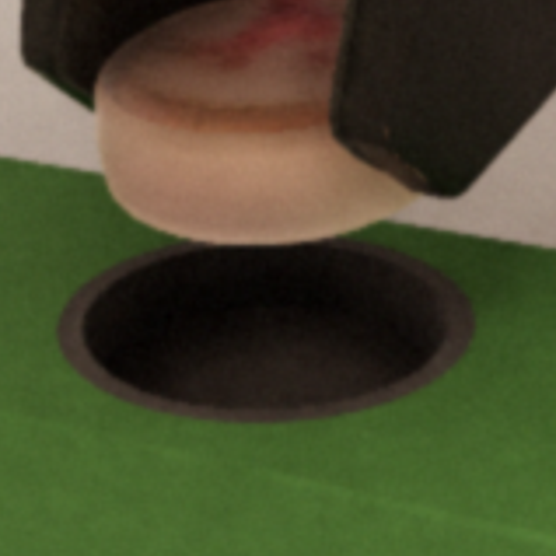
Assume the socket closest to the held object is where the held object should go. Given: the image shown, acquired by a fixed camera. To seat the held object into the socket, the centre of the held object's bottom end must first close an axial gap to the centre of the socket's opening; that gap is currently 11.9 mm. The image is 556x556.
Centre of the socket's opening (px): [263, 320]
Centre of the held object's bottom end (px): [276, 173]
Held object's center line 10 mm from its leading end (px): [268, 52]
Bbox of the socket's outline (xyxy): [81, 242, 448, 409]
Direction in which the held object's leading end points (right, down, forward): [0.15, 0.82, 0.55]
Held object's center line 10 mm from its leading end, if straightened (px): [275, 49]
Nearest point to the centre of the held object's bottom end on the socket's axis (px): [261, 181]
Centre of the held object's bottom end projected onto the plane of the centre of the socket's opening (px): [277, 312]
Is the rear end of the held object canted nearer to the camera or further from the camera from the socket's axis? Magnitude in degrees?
2° nearer
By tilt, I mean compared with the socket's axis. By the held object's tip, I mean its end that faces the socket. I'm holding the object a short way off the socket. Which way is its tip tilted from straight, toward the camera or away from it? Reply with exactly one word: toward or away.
away
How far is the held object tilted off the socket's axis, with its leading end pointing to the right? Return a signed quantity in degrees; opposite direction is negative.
3
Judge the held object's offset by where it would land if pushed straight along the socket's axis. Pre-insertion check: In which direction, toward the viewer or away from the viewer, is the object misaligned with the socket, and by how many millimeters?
Away from the viewer, 1.5 mm
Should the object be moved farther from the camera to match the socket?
No
